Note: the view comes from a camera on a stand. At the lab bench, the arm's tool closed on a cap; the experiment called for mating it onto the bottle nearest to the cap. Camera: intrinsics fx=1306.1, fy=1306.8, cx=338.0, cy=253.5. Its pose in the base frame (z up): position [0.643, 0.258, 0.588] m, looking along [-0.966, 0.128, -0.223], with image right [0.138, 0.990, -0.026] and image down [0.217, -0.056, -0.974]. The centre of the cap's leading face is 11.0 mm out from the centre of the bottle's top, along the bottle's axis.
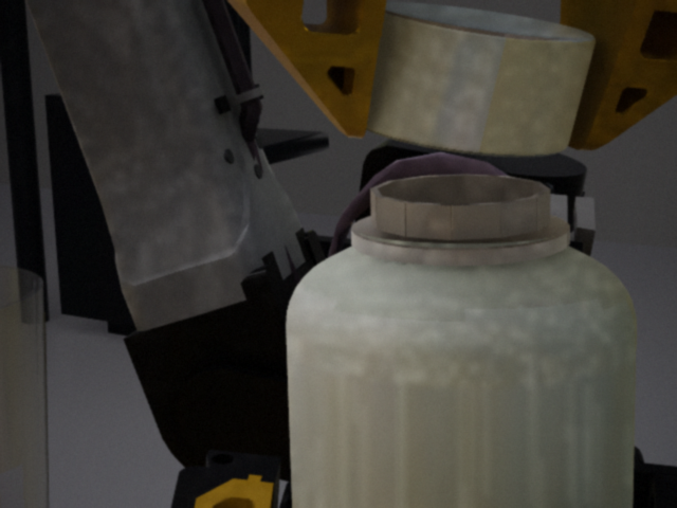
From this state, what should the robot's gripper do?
Swing the cap's tail end 10° left and 2° farther from the camera, pivoting on its bottom. Then guide it straight on.
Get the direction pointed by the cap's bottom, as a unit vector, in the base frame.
[-0.07, -0.16, -0.98]
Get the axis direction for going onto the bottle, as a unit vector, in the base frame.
[0.00, 0.00, -1.00]
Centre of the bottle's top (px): (458, 188)
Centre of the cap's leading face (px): (457, 134)
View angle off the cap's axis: 80°
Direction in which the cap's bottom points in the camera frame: [-0.14, 0.95, 0.27]
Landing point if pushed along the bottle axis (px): (458, 188)
